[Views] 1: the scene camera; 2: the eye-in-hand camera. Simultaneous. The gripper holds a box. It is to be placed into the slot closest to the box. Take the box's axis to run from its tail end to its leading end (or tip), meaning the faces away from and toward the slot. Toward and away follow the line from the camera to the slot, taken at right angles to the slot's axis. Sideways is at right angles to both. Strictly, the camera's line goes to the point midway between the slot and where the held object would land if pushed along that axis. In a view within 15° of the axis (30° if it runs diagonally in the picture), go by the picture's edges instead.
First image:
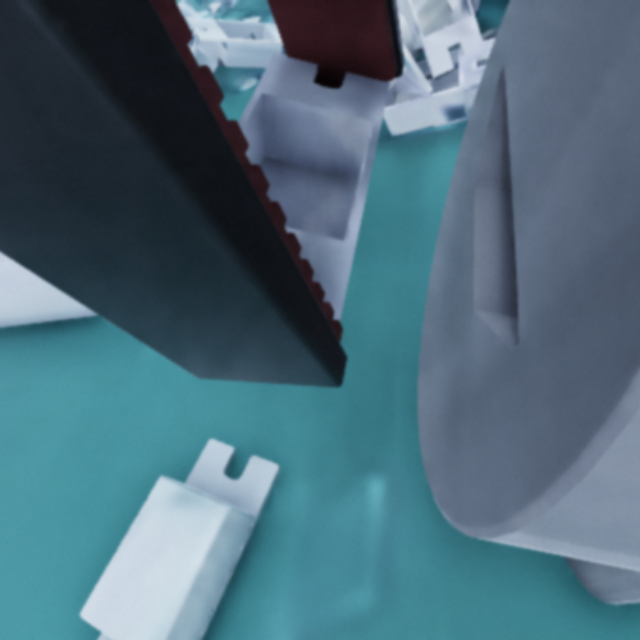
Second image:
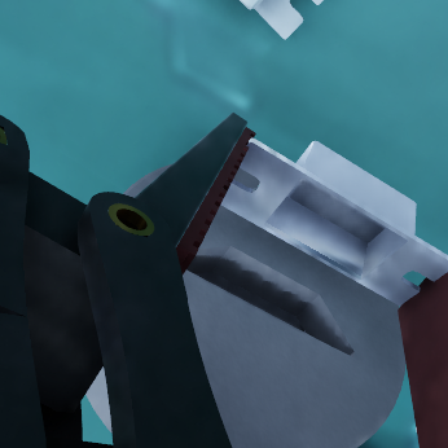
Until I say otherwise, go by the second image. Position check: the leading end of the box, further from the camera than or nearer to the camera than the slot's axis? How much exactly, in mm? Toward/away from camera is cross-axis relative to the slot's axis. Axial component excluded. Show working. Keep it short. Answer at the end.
The second image: leading end at (315, 238), slot at (270, 290)
The first image: leading end at (364, 206), slot at (490, 206)
Let g be the gap along the axis, d the offset away from the second image's camera, and s the offset to the right in the second image
s ≈ -0.3 mm
In the second image it looks 19.1 mm out along the axis: 0.67 g + 0.74 d = 19.1
In the first image it looks 21.4 mm out along the axis: 0.97 g + 0.2 d + 0.13 s = 21.4
Solving: g = 20.6 mm, d = 7.1 mm
Answer: further, 7.1 mm

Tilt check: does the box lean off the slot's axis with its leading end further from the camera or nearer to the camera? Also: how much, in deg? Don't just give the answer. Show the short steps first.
Leading end at (315, 238)
20 mm back along its center line: (354, 196)
If it were straight, that would be at (355, 195)
The difference has a component of 0.9 px nearer to the camera
At about 2.28 px/mm, that's 0.9 / 2.28 = 0.4 mm
Its tail end leans asin(0.4 / 20) = 1° that way, so its leading end points further from the camera
Answer: further, 1°

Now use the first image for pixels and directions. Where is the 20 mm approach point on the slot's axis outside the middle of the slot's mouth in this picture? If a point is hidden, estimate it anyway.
(371, 184)

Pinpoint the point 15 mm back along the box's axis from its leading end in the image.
(284, 190)

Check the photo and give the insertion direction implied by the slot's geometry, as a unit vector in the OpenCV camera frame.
[0.98, 0.19, -0.02]

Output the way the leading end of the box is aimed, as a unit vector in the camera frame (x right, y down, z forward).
[0.98, 0.20, -0.01]

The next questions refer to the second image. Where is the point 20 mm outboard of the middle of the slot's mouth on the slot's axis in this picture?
(303, 253)

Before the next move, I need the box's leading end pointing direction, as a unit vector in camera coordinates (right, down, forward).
[-0.49, 0.54, 0.68]

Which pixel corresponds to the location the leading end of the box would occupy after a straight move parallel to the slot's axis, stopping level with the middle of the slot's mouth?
(280, 276)

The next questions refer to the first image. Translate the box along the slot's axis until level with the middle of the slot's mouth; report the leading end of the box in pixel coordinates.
(476, 227)

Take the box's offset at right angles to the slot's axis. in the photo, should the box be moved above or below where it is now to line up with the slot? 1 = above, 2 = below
1

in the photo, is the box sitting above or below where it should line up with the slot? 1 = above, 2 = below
2
